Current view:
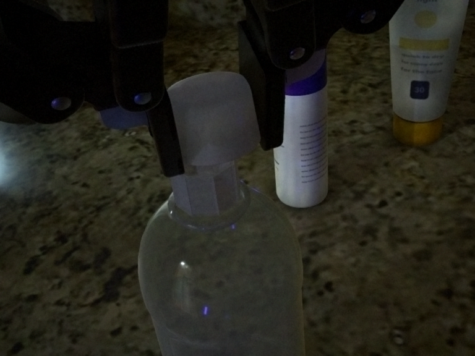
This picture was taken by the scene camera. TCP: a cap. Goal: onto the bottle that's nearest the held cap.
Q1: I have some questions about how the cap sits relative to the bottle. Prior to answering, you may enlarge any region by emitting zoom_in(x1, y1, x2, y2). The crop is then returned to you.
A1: zoom_in(100, 70, 300, 270)
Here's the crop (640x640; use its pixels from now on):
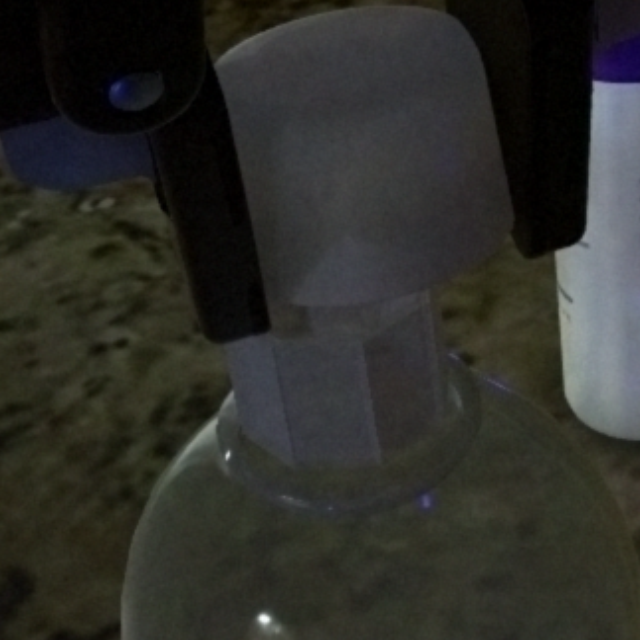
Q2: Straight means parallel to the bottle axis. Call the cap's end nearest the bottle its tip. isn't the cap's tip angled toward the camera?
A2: yes
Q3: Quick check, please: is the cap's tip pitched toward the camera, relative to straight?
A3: Yes
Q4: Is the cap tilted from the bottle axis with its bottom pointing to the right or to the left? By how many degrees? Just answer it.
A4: Right, 3 deg
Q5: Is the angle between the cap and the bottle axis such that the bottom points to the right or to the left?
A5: Right
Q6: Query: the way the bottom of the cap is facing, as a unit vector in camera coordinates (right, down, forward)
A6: [0.17, 0.86, 0.49]
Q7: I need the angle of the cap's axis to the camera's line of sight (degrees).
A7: 64 deg
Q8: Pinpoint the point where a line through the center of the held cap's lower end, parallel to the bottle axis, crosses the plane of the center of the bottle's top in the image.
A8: [381, 283]
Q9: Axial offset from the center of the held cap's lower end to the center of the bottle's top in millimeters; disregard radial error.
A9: 6 mm
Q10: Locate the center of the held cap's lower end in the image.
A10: [373, 236]
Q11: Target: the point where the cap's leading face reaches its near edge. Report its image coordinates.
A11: [385, 302]
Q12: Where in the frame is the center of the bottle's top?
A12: [325, 280]
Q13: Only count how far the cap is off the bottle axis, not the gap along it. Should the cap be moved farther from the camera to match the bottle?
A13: Yes
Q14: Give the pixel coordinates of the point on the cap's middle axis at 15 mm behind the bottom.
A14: [344, 95]
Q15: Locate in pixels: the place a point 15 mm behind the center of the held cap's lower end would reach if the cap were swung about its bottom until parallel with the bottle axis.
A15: [353, 104]
